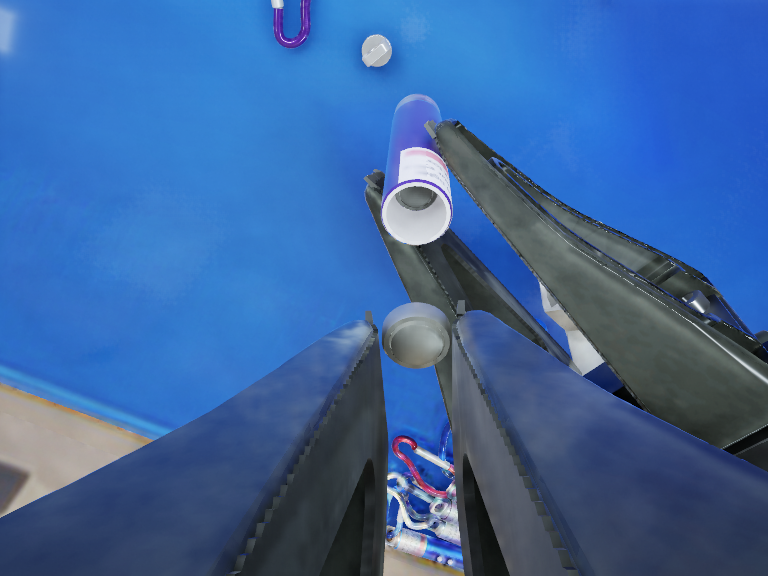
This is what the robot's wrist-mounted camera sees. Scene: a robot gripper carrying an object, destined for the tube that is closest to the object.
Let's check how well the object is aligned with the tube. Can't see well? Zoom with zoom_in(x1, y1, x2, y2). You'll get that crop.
zoom_in(270, 100, 540, 370)
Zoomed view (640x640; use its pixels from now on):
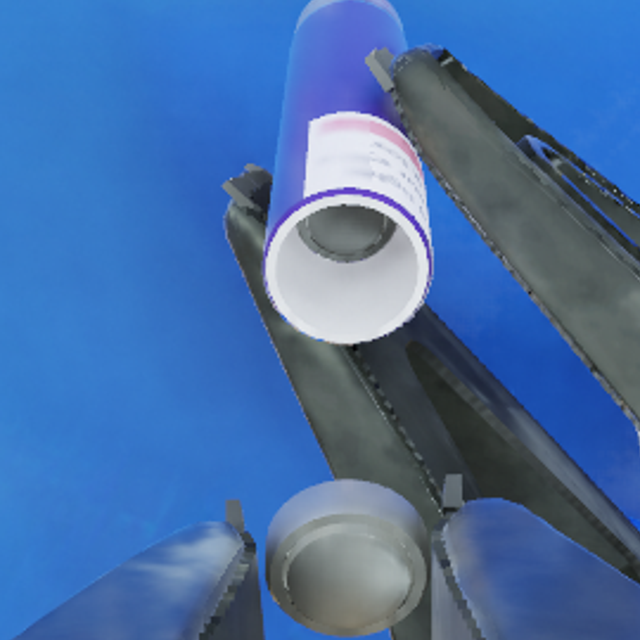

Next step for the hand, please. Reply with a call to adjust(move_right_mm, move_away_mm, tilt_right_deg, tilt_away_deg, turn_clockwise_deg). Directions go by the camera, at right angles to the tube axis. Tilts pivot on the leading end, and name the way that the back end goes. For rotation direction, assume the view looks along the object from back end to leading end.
adjust(0.3, -0.3, -1, -2, 0)

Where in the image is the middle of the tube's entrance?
(346, 270)

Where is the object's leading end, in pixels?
(346, 542)

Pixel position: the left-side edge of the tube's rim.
(275, 272)

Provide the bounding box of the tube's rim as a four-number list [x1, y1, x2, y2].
[275, 203, 417, 334]

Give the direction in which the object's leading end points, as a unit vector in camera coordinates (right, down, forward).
[0.03, -0.54, 0.84]

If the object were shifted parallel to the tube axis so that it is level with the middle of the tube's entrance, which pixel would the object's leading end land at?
(342, 274)

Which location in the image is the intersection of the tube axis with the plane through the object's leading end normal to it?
(352, 538)

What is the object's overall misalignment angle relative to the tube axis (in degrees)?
2°
